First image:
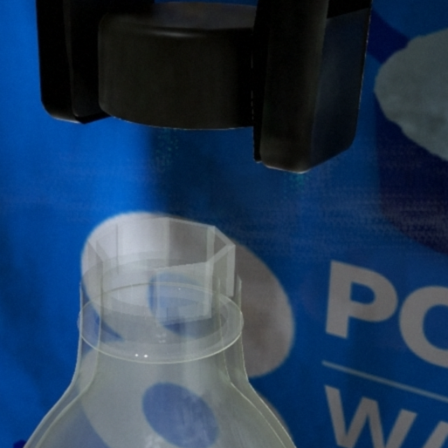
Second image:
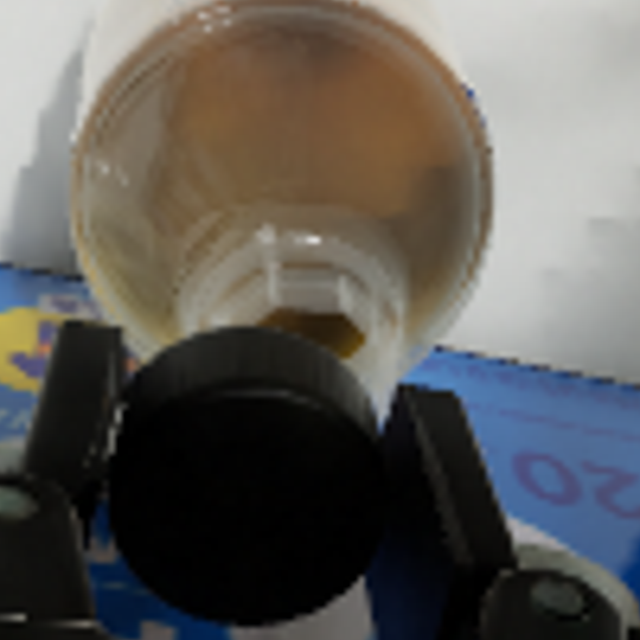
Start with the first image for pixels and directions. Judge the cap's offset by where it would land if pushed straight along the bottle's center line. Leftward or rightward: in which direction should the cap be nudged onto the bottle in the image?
Leftward
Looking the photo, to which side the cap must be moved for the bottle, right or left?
Left
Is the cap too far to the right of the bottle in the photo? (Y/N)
Y
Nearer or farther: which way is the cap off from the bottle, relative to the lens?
Nearer
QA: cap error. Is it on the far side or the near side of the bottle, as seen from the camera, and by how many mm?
Near side, 7.2 mm
